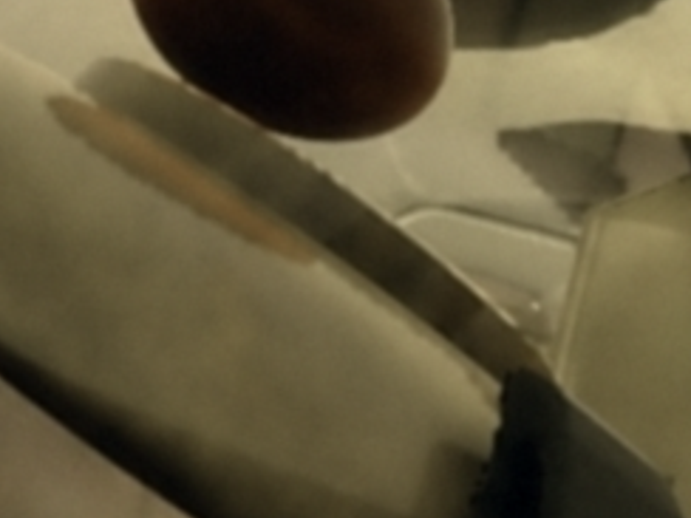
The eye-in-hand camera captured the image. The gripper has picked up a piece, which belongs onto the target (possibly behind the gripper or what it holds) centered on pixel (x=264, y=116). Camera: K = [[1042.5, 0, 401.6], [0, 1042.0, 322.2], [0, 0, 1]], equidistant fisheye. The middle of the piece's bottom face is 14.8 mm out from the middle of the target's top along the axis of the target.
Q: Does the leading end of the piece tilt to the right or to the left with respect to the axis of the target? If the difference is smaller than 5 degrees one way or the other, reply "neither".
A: right

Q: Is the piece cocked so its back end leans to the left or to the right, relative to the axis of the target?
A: left

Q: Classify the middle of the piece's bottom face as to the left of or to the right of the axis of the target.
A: right

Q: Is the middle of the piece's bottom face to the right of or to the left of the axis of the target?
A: right

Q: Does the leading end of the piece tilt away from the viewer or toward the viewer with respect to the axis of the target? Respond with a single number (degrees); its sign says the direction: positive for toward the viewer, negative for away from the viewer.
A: 0

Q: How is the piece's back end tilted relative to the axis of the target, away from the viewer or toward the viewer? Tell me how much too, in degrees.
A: 0 degrees
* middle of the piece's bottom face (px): [328, 237]
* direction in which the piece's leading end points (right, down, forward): [0.58, -0.81, 0.12]
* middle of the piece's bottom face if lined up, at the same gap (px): [234, 208]
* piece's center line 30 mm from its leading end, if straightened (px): [270, 428]
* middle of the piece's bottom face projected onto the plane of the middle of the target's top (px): [357, 146]
